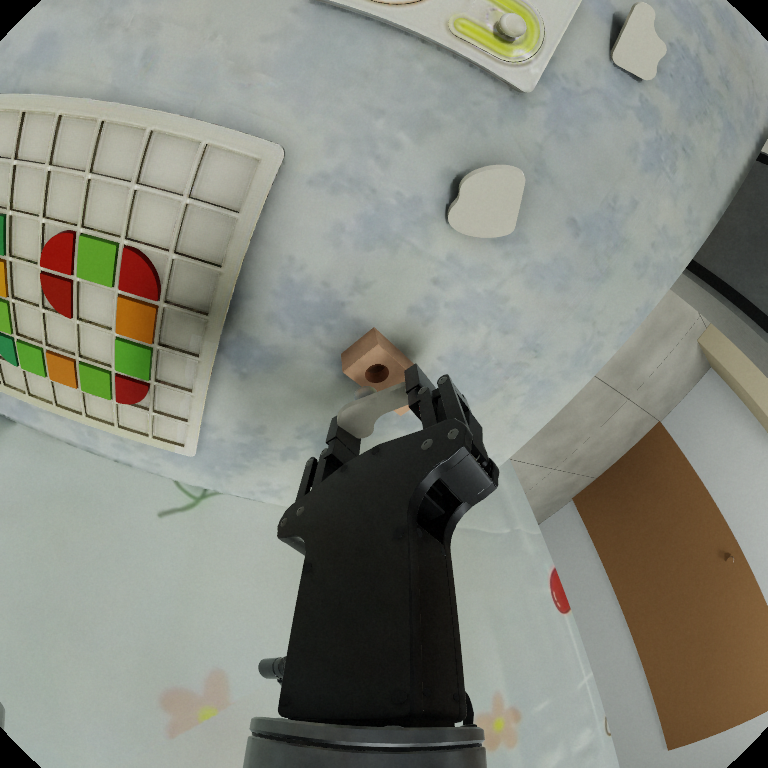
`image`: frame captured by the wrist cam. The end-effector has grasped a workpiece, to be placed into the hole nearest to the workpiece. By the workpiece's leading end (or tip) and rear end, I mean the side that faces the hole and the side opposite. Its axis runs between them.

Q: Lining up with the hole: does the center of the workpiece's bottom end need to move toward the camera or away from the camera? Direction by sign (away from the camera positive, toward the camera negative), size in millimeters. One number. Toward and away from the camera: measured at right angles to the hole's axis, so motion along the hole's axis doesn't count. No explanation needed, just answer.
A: 3.3
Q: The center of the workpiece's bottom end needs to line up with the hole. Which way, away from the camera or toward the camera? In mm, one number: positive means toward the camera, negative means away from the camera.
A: -3.3
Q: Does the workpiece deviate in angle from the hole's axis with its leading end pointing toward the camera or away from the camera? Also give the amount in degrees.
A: toward, 1 deg
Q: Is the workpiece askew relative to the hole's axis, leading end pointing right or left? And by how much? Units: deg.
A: left, 1 deg
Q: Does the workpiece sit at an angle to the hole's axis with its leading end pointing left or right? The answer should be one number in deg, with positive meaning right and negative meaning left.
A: -1
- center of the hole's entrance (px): [377, 373]
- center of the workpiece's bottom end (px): [365, 391]
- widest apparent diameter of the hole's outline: 25 px
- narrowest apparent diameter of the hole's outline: 19 px
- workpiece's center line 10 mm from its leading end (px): [367, 404]
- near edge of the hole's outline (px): [375, 364]
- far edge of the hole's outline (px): [378, 382]
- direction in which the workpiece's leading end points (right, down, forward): [-0.16, -0.66, 0.73]
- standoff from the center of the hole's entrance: 16.3 mm
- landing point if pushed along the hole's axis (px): [361, 372]
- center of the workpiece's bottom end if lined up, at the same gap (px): [381, 393]
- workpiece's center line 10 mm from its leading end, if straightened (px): [367, 404]
